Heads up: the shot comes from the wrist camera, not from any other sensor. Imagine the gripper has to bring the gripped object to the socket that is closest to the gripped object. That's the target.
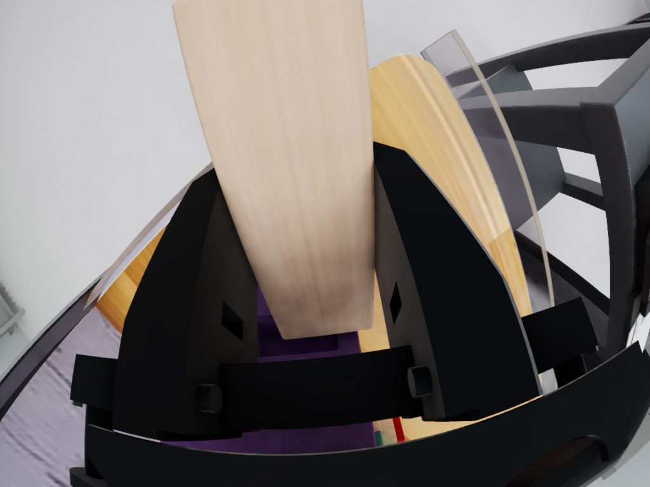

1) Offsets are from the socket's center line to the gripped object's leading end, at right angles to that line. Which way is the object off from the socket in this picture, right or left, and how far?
Right, 12.6 mm
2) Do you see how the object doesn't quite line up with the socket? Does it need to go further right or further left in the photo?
It needs to go further left.
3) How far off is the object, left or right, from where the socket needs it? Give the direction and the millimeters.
12.6 mm right
